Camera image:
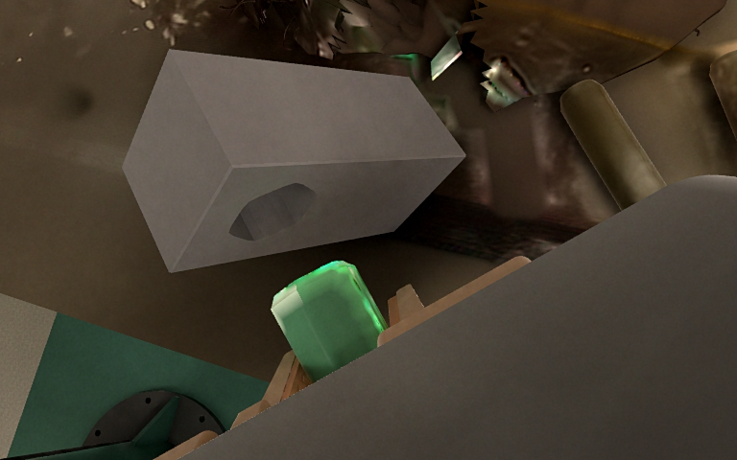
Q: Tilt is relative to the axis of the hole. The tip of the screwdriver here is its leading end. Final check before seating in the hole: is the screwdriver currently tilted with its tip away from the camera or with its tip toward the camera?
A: It is tilted with its tip 11° toward the camera.
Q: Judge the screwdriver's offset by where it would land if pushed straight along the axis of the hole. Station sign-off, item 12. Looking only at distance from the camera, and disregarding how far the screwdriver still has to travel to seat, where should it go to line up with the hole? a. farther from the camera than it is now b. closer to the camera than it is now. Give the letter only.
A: b
